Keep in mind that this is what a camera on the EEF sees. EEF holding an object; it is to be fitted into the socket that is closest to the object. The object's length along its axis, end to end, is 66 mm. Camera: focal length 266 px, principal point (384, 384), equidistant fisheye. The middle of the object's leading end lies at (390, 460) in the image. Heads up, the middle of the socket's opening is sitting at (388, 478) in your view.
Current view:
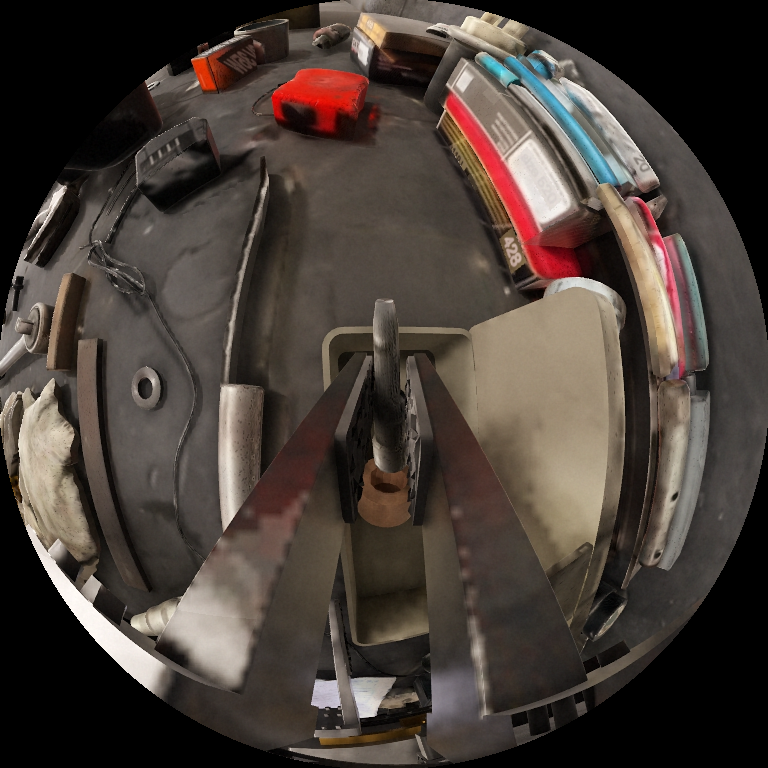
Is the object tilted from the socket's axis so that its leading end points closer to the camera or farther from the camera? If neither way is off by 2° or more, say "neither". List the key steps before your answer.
Leading end at (390, 460)
50 mm back along its center line: (387, 354)
If it were straight, that would be at (403, 346)
The difference has a component of 7.8 px closer to the camera
At about 1.32 px/mm, that's 7.8 / 1.32 = 5.9 mm
Its back end leans asin(5.9 / 50) = 7° that way, so its leading end points farther from the camera
Answer: farther

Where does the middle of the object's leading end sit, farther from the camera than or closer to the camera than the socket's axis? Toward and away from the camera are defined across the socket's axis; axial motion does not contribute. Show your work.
Leading end at (390, 460), socket at (388, 478)
Gap along the axis ≈ 16.0 mm
Pushed straight in, it lands at (388, 484)
Its miss has a component of 5.5 px closer to the camera
Scale that way ≈ 1.68 px/mm
Offset = 5.5 / 1.68 = 3.3 mm
Answer: closer

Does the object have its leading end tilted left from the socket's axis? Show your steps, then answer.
Leading end at (390, 460)
50 mm back along its center line: (387, 354)
If it were straight, that would be at (403, 346)
The difference has a component of 14.8 px left
At about 3.36 px/mm, that's 14.8 / 3.36 = 4.4 mm
Its back end leans asin(4.4 / 50) = 5° that way, so its leading end points right
Answer: no
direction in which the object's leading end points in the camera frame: [0.04, 0.80, 0.60]
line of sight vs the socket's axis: 39°
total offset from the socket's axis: 3.3 mm
